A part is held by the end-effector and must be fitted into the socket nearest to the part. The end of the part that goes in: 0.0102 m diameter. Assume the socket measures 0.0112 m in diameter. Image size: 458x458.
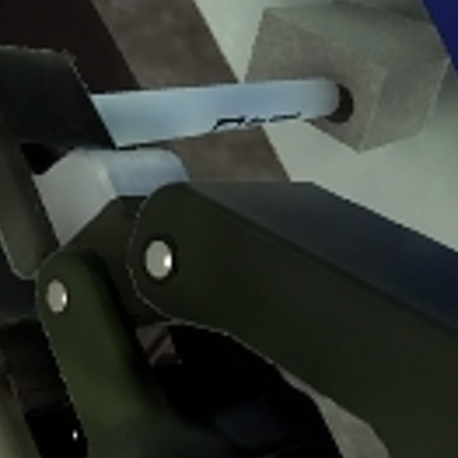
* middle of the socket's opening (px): (337, 103)
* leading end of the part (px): (324, 96)
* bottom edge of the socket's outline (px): (341, 123)
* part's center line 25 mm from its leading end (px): (279, 101)
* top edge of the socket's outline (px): (332, 83)
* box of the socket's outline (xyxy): [320, 83, 354, 123]
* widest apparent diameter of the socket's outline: 41 px
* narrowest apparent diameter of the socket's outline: 33 px
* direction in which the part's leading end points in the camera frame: [0.66, -0.10, 0.74]
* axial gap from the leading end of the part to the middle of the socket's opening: 1 mm
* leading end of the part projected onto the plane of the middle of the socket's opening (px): (327, 96)
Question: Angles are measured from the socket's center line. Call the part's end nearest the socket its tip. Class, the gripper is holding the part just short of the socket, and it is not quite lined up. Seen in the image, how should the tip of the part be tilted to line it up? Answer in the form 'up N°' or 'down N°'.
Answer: up 2°
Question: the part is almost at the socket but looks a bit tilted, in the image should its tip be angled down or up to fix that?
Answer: its tip should be angled up.
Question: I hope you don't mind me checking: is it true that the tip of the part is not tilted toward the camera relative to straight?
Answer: Yes
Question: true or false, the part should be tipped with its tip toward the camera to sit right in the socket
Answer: true
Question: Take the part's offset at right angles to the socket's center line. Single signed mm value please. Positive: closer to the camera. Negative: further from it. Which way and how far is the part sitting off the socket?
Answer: -3
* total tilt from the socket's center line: 8°
